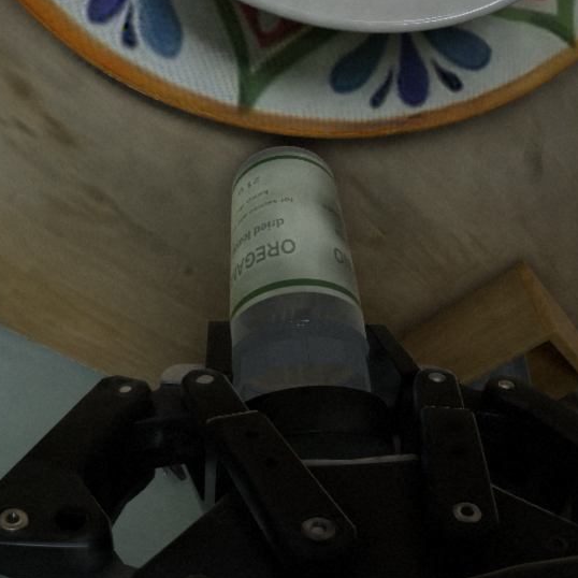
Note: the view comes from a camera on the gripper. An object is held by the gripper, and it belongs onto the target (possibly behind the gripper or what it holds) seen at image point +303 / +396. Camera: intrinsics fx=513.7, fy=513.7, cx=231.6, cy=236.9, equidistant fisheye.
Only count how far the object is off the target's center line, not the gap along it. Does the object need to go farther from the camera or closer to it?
Farther from the camera, by 3.0 mm.
